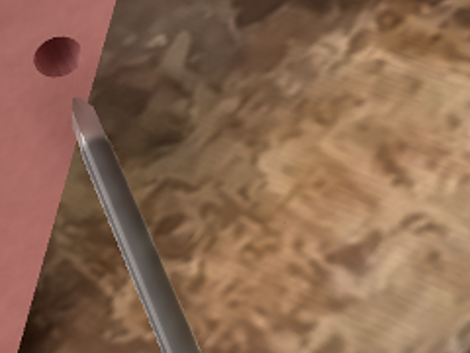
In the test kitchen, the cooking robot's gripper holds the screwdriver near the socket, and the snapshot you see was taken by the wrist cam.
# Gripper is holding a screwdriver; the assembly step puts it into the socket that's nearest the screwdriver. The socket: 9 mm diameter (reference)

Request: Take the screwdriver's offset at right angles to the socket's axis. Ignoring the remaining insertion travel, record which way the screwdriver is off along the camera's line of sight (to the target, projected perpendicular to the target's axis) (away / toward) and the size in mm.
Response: Away, 3.2 mm
